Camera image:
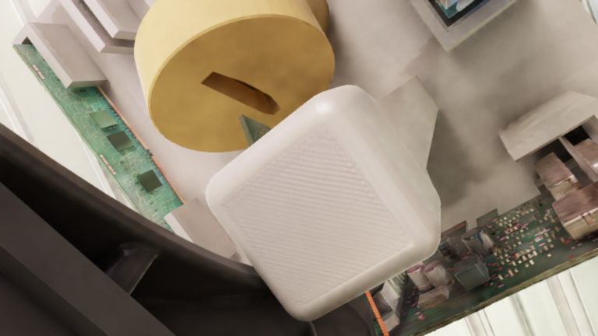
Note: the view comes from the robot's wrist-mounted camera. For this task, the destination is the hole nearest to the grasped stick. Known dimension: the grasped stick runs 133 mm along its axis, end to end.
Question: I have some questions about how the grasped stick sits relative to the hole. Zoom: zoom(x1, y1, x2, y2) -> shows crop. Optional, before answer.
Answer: zoom(160, 30, 310, 180)
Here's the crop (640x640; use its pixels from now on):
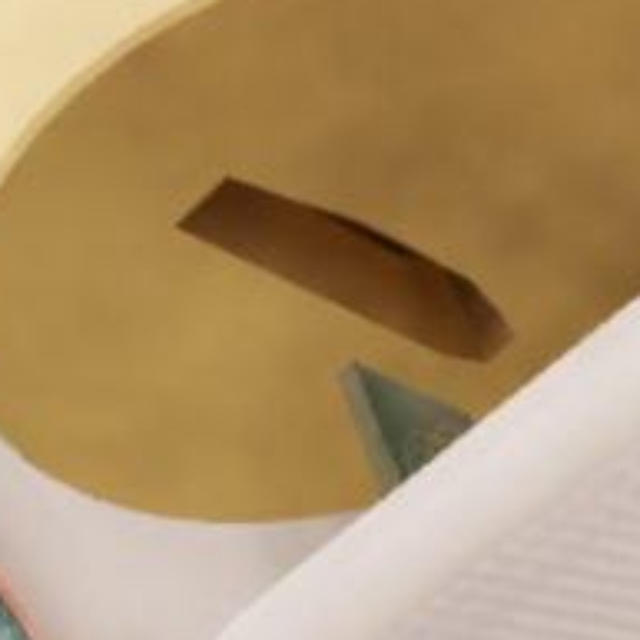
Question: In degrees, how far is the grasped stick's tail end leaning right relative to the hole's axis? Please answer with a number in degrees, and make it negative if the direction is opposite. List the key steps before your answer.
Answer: Leading end at [475, 427]
10 mm back along its center line: [520, 531]
If it were straight, that would be at [519, 531]
The difference has a component of 0.3 px right
At about 13.53 px/mm, that's 0.3 / 13.53 = 0.0 mm
Its tail end leans asin(0.0 / 10) = 0° that way
Final answer: 0
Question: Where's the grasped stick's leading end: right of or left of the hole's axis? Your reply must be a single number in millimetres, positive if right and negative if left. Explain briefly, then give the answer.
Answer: Leading end at [475, 427], hole at [371, 275]
Gap along the axis ≈ 17.4 mm
Pushed straight in, it lands at [405, 261]
Its miss has a component of 36.8 px right
Scale that way ≈ 12.44 px/mm
Offset = 36.8 / 12.44 = 3.0 mm
Final answer: 3.0
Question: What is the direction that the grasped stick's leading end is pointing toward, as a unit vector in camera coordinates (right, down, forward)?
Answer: [-0.36, -0.81, 0.47]
